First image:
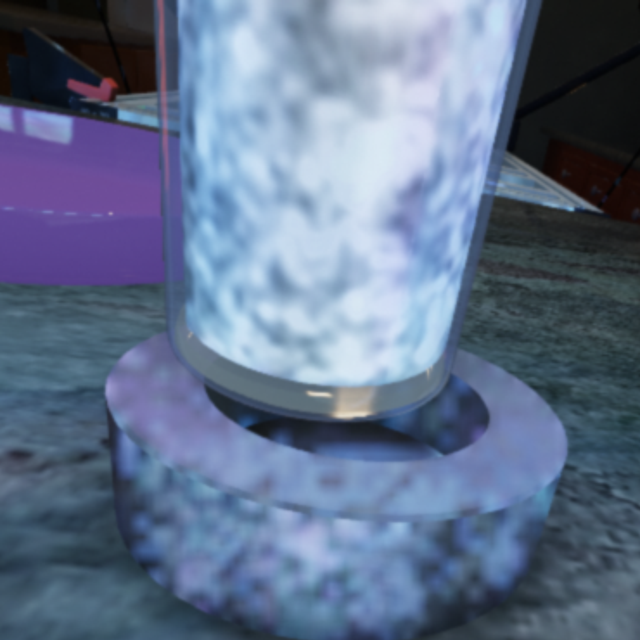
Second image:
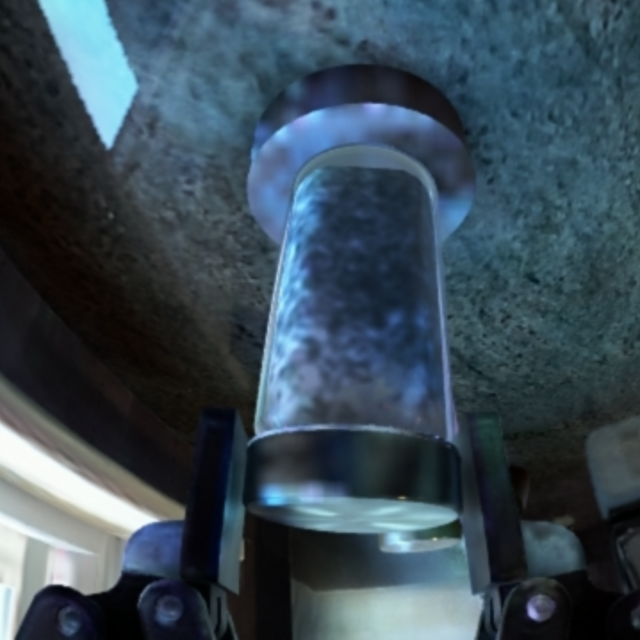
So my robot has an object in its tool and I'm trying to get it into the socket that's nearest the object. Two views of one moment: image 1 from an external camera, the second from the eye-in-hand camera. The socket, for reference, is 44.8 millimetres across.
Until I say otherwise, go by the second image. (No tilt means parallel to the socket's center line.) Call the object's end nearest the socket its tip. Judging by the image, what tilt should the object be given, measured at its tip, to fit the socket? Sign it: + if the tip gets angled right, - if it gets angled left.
-5°
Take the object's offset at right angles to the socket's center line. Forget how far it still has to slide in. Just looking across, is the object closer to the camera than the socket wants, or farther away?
closer
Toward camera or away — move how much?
6.7 mm away from the camera.
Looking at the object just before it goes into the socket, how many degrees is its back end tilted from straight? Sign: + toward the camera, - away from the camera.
-2°
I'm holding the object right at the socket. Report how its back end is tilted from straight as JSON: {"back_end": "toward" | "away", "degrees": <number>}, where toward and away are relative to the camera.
{"back_end": "away", "degrees": 2}
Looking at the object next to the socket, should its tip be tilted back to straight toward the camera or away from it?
Its tip should be tilted back away from the camera.
